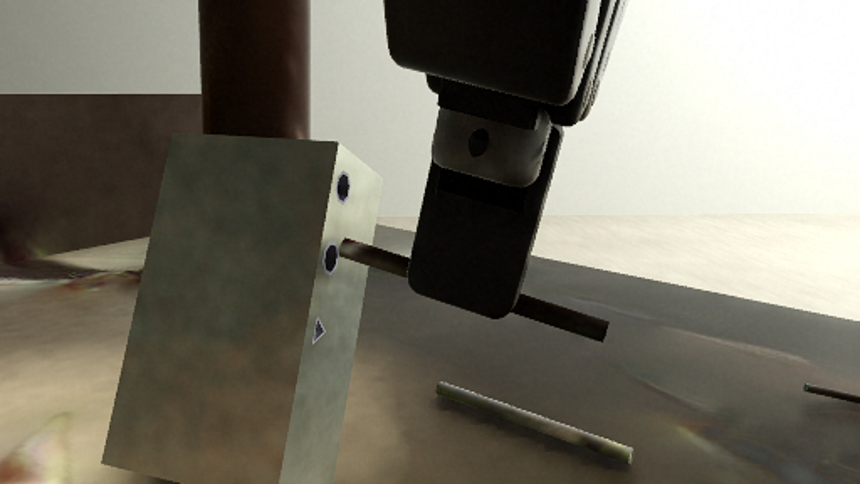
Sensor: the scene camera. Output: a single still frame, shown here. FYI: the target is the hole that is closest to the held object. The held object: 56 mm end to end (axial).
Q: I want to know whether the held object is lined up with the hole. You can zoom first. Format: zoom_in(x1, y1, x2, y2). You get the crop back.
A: zoom_in(280, 150, 450, 320)
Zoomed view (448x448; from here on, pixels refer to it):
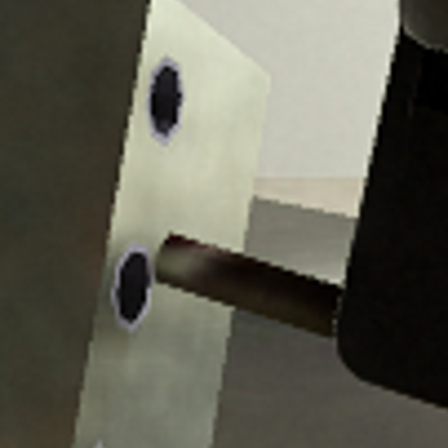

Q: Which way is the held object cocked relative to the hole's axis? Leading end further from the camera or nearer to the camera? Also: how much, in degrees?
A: nearer, 3.9 degrees

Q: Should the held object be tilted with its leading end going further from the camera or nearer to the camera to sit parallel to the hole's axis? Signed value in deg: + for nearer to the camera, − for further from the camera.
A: -3.9

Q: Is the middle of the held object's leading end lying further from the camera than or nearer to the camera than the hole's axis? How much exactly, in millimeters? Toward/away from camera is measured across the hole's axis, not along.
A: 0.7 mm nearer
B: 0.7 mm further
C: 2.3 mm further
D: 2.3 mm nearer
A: C

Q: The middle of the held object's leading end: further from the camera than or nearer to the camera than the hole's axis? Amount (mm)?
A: further, 2.3 mm

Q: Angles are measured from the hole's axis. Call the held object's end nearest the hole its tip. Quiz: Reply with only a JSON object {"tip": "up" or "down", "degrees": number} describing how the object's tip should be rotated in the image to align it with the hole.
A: {"tip": "down", "degrees": 11.0}

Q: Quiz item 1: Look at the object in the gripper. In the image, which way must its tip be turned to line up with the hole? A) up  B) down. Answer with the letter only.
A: B
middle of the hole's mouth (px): (133, 286)
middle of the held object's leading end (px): (166, 258)
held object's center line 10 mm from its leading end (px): (280, 295)
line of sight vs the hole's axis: 64.2 degrees
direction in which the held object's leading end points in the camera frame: [-0.93, -0.29, 0.24]
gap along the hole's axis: 1.4 mm
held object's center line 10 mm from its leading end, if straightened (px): (283, 270)
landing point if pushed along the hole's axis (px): (149, 256)
